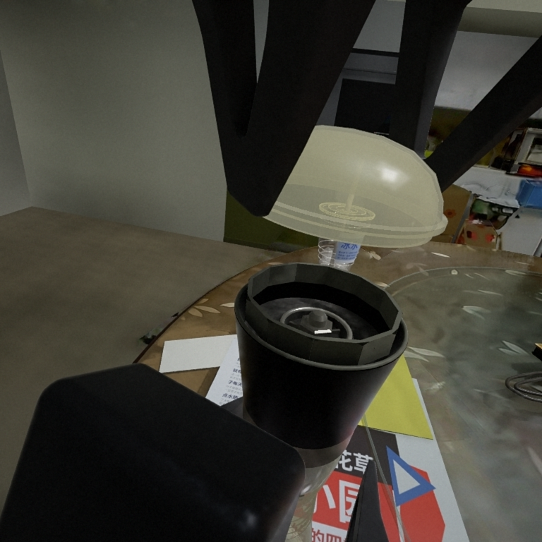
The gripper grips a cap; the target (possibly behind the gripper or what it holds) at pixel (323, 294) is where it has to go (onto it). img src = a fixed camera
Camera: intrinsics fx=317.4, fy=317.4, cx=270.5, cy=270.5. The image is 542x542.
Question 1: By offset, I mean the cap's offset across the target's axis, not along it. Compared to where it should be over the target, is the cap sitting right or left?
left

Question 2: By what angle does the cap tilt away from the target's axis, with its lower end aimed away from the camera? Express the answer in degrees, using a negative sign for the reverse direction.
1.6

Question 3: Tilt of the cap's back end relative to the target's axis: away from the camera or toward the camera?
Toward

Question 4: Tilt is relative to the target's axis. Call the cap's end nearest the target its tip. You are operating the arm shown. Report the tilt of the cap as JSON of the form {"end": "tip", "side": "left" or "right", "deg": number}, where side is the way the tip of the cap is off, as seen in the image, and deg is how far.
{"end": "tip", "side": "left", "deg": 2.7}

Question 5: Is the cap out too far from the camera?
No

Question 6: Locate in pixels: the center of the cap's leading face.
(332,208)

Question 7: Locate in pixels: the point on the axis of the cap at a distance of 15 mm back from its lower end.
(346,153)

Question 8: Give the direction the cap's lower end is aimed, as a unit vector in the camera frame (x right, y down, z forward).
[-0.16, 0.88, 0.45]

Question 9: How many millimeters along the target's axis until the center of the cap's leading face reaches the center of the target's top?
30 mm

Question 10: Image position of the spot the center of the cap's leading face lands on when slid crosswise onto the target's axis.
(342,207)

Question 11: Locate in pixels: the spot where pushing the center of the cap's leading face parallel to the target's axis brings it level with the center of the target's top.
(314,297)
